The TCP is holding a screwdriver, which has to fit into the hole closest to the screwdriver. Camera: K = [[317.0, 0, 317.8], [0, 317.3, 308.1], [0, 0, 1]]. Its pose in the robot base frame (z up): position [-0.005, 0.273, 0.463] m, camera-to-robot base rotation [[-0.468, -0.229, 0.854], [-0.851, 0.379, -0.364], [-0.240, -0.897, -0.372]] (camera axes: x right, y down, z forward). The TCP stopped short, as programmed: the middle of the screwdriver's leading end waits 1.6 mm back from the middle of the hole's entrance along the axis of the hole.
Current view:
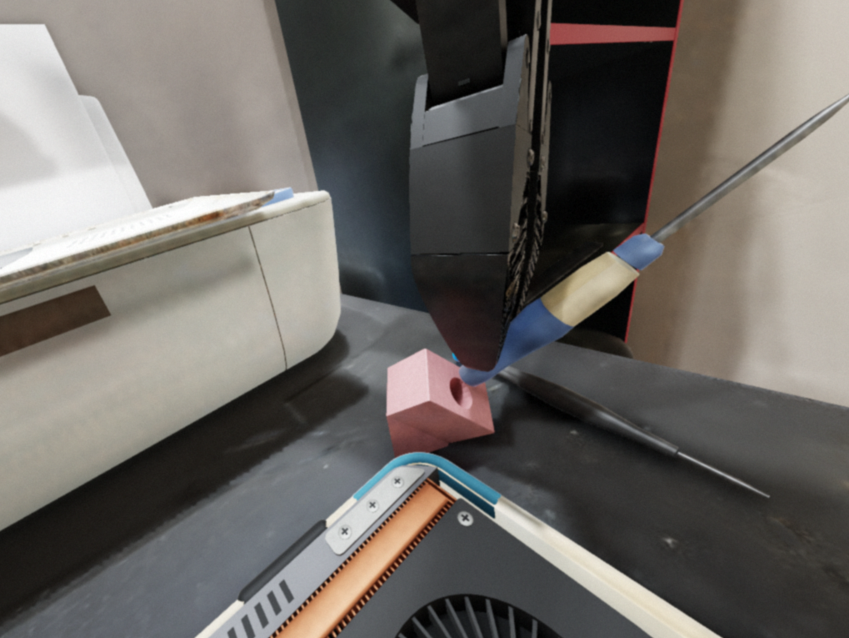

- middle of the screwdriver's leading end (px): (464, 379)
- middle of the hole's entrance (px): (461, 392)
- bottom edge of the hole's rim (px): (468, 408)
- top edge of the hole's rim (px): (453, 377)
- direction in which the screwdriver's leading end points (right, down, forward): [-0.40, 0.65, 0.64]
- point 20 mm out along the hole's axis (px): (506, 376)
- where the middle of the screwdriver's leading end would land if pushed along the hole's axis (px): (461, 380)

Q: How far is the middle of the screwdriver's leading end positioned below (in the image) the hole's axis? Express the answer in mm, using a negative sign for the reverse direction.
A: -4

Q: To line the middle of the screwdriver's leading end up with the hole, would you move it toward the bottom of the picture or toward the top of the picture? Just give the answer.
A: down

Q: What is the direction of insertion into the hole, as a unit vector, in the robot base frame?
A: [0.73, 0.37, -0.57]

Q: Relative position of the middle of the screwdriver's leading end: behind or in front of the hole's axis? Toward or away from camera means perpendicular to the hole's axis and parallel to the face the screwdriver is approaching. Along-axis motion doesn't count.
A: behind

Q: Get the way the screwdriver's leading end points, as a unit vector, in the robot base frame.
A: [0.59, 0.35, -0.73]

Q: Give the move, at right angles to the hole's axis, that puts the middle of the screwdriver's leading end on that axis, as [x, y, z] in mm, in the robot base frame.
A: [-3.6, 5.1, -1.4]

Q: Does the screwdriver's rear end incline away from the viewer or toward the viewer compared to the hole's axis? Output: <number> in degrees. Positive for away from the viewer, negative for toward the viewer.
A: -2.8

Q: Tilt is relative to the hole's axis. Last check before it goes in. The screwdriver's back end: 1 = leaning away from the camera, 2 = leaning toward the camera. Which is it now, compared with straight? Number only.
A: 2

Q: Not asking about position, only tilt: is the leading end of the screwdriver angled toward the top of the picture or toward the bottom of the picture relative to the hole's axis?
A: down
